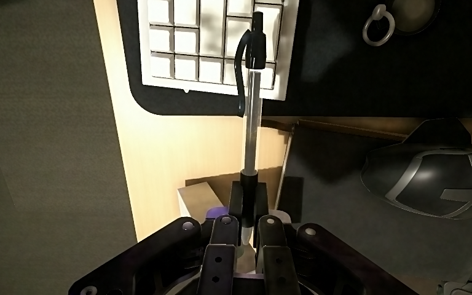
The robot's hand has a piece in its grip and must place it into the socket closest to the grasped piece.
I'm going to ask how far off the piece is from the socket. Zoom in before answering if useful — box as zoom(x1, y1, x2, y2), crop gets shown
zoom(210, 170, 310, 270)
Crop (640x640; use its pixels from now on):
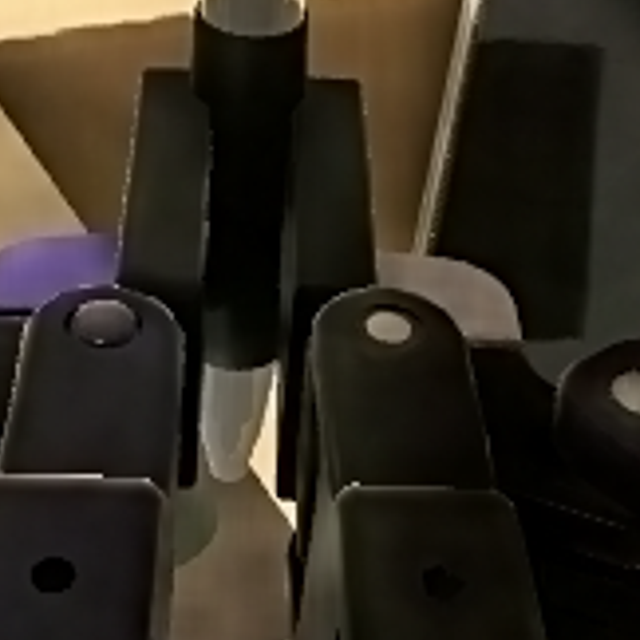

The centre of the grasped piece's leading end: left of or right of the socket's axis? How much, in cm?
Right, 0.9 cm
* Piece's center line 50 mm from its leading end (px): (249, 56)

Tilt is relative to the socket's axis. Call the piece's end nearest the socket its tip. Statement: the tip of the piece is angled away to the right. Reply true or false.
false

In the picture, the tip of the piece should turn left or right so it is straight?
right
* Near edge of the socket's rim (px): (145, 574)
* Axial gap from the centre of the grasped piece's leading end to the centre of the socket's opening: 0.9 cm

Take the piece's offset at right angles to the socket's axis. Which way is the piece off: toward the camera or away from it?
Toward the camera, 3 mm.
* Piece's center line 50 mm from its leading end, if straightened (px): (214, 57)
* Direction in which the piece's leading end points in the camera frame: [-0.03, 0.92, 0.39]
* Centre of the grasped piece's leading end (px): (228, 470)
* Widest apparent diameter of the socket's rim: 149 px
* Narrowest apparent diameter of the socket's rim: 107 px
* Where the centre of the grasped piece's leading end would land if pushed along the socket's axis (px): (230, 533)
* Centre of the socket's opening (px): (144, 518)
